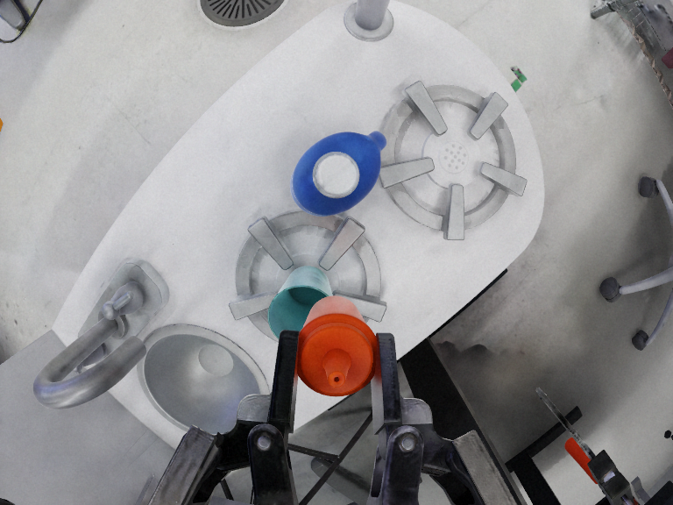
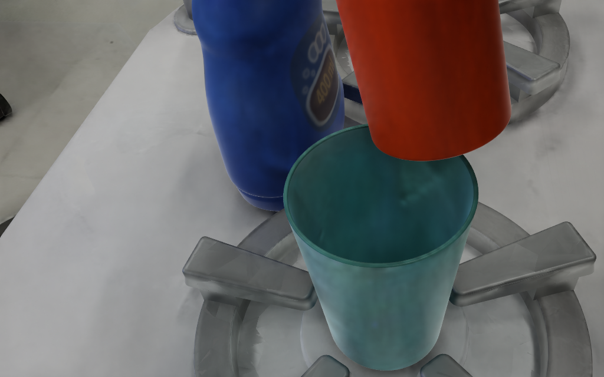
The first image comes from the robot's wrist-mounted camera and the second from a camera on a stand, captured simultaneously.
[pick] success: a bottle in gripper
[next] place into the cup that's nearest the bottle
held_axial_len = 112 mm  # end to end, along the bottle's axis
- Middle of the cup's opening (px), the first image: [302, 318]
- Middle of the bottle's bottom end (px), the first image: [334, 322]
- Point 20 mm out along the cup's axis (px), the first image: [300, 332]
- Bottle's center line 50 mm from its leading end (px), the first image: [335, 338]
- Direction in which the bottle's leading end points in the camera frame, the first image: [-0.02, 0.05, 1.00]
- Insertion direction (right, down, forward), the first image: [-0.03, -0.24, 0.97]
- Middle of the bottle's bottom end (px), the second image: [439, 124]
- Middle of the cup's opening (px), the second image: [378, 186]
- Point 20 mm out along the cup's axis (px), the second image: [375, 128]
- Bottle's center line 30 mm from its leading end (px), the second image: [417, 11]
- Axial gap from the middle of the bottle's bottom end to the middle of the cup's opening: 7.6 mm
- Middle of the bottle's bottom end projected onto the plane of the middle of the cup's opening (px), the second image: [438, 145]
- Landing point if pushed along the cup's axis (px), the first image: [334, 317]

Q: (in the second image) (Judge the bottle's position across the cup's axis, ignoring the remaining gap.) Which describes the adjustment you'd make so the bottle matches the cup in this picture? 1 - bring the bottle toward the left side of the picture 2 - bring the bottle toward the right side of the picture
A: 1

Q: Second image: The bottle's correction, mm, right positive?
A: -15.2 mm

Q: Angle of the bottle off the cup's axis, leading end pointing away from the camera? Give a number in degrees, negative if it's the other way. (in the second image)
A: -12

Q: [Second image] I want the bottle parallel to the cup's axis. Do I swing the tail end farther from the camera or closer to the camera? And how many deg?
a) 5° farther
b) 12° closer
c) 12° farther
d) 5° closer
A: b

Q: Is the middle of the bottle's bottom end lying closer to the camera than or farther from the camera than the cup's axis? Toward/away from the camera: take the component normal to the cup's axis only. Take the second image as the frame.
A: Farther

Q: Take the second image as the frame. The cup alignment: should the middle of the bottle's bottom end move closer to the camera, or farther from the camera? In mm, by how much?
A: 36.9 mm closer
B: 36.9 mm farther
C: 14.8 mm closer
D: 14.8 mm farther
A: C

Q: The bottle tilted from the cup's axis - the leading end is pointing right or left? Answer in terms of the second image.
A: Right
